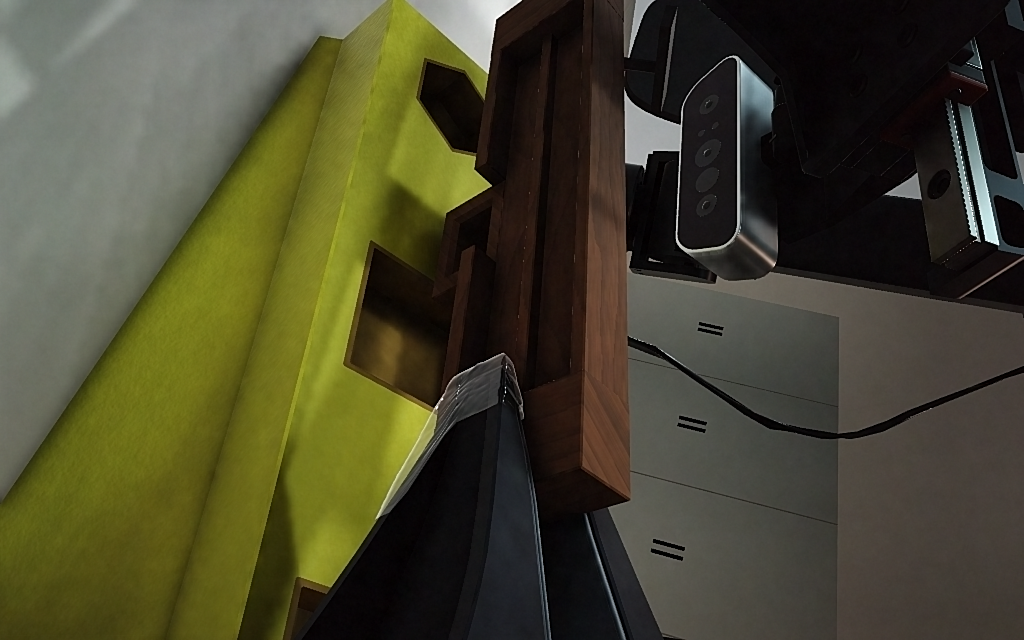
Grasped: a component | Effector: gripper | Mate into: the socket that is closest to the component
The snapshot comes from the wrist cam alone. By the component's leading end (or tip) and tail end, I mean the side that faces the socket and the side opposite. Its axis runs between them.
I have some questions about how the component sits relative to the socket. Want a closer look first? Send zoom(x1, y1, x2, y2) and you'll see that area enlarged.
zoom(190, 100, 720, 630)
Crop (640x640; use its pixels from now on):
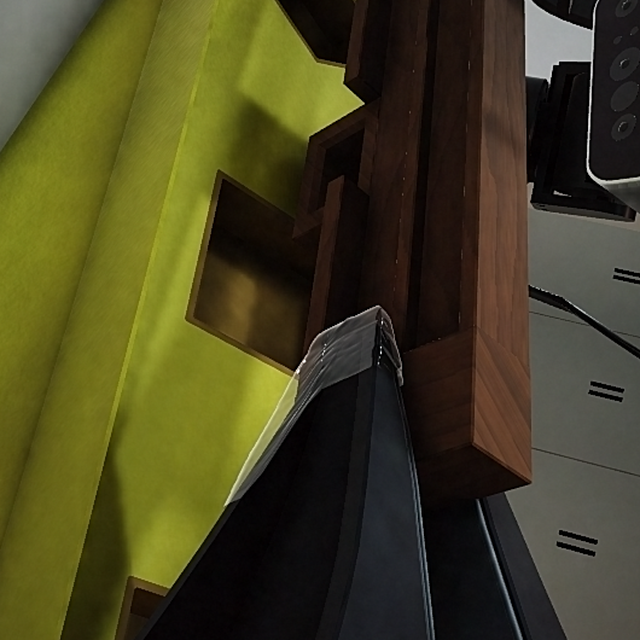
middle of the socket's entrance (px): (280, 287)
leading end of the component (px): (353, 228)
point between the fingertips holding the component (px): (391, 375)
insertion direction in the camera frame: [-0.73, 0.35, 0.59]
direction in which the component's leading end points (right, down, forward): [-0.76, 0.36, 0.55]
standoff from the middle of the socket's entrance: 3.4 mm
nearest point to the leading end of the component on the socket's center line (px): (292, 281)
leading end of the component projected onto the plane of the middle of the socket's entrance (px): (342, 234)
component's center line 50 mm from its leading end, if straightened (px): (551, 125)
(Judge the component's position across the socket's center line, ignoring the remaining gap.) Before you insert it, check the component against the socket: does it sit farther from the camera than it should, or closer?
Farther
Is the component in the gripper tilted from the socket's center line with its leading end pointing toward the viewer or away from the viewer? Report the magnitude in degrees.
toward, 3.3°
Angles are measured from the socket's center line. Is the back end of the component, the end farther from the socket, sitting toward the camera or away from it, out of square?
Away from it
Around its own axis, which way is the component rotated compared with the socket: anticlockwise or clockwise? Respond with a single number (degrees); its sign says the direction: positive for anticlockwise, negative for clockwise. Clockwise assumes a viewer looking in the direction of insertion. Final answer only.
-2.5
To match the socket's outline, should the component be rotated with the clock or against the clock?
against
